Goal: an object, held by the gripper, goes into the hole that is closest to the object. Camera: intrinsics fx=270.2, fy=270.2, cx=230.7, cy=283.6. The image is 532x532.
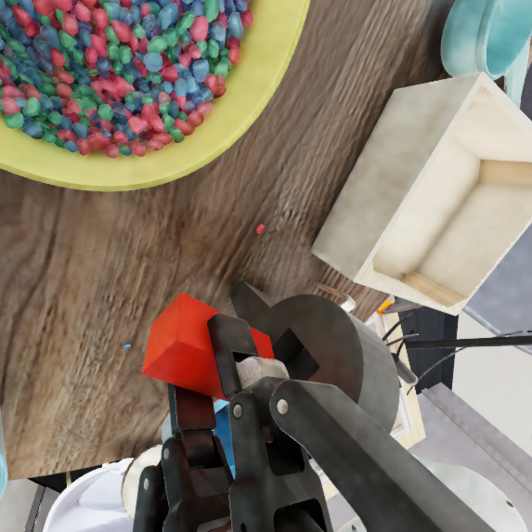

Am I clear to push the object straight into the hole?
Not yet. Turn the object 16° counterclockwise, as seen from its back end. Move the object 0.76 cm up in the image and 0.40 cm toward the camera. Then guide it straight in.
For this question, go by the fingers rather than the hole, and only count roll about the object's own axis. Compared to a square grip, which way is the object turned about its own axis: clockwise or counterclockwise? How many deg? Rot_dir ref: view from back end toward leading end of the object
0°
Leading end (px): (256, 370)
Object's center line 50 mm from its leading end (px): (180, 338)
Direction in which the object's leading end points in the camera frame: [0.77, 0.45, 0.46]
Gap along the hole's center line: 1.45 cm
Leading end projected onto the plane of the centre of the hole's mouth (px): (274, 377)
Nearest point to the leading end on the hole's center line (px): (266, 359)
